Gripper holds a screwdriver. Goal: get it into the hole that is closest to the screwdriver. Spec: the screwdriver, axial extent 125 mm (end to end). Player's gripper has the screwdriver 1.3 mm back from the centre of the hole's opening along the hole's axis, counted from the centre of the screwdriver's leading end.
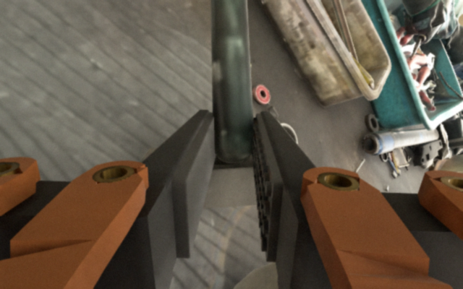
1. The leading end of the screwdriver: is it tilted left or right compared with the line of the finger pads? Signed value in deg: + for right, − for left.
+4
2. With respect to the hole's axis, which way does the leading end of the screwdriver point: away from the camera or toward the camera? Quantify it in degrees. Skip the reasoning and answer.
Away, 3 degrees
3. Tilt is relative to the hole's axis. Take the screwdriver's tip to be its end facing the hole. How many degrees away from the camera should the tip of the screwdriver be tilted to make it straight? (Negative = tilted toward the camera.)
-3°
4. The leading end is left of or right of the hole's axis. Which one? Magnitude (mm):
Right, 4.0 mm
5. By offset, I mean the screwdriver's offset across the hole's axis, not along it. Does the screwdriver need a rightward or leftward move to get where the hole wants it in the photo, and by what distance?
Leftward, 4.0 mm
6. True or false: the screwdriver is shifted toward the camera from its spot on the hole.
True
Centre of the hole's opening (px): [225, 157]
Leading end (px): [234, 161]
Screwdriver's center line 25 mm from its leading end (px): [231, 106]
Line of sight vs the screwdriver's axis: 63 degrees
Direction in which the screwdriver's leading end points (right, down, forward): [0.06, 0.92, 0.38]
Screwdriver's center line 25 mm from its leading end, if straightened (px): [231, 105]
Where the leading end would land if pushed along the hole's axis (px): [234, 164]
